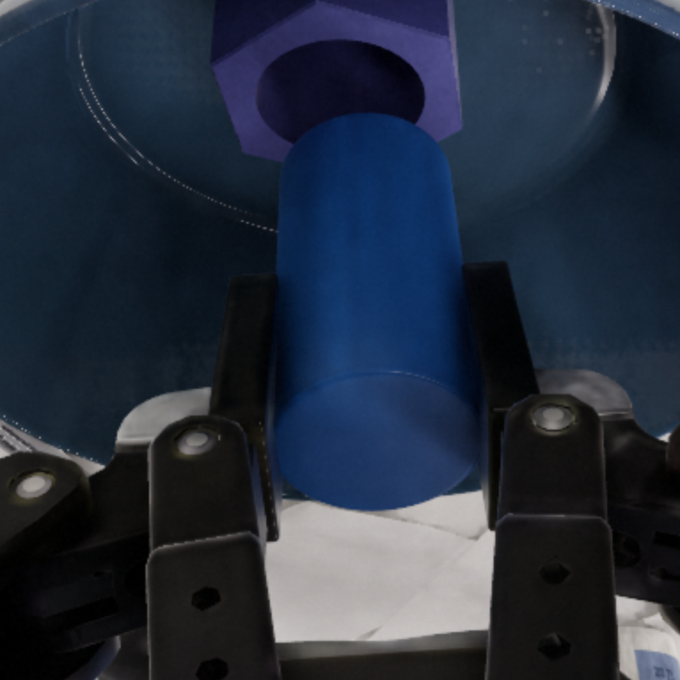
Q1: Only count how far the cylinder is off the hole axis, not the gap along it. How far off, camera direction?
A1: 3.4 mm too far from the camera.
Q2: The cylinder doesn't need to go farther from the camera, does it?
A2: No, it doesn't.
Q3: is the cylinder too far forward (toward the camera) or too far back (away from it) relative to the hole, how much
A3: too far back, 3.4 mm
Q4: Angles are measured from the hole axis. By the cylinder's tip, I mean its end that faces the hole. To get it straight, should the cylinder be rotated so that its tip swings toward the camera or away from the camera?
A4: Toward the camera
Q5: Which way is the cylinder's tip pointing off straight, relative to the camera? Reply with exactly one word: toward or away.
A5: away
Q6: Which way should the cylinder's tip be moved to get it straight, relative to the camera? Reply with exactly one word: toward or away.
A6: toward
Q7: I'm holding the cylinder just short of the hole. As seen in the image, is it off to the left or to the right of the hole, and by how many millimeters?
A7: To the right, 4.3 mm
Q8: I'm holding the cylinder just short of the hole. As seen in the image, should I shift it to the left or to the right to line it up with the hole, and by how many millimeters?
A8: To the left, 4.3 mm
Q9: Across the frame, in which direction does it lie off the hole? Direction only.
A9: right
